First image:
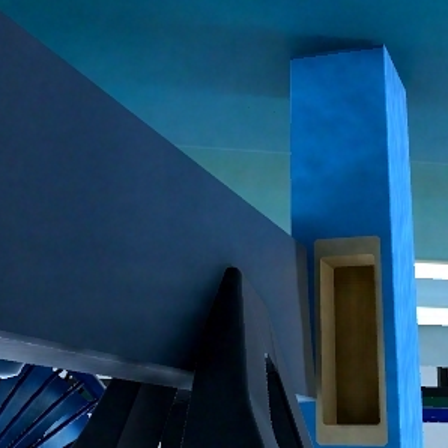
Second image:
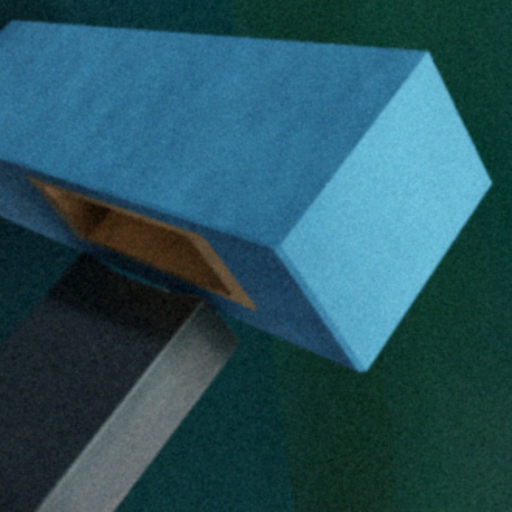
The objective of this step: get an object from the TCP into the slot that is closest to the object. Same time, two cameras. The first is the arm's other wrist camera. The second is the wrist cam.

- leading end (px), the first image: (290, 323)
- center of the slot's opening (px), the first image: (348, 337)
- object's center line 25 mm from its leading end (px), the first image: (252, 305)
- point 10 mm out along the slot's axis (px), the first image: (337, 332)
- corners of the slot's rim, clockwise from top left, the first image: (320, 257), (374, 253), (380, 425), (322, 424)
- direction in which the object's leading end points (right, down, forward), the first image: [0.33, 0.32, 0.89]
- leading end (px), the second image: (157, 291)
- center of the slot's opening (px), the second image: (130, 236)
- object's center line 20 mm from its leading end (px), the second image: (69, 398)
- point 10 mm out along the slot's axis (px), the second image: (84, 290)
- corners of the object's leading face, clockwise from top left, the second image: (83, 248), (205, 298), (243, 343), (118, 287)
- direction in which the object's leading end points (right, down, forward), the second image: [0.62, -0.69, 0.37]
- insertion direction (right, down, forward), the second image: [0.61, -0.69, 0.39]
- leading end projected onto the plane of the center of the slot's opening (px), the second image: (161, 286)
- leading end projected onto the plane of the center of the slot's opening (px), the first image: (291, 324)
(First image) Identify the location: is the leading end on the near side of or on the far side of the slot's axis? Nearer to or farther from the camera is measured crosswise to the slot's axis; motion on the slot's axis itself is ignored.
far side
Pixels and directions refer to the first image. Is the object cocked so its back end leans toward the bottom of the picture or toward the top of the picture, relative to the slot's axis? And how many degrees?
1° up
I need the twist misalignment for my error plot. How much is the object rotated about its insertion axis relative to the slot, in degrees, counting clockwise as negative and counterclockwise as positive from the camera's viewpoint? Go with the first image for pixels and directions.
4°
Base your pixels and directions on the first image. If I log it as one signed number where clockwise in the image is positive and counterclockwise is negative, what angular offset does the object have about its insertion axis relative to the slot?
-4°
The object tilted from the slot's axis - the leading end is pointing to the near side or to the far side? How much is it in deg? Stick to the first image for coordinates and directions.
1° to the near side
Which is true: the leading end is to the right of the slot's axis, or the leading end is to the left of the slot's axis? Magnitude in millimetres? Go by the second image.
8.2 mm right
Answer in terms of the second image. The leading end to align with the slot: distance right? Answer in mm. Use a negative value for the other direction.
-8.2
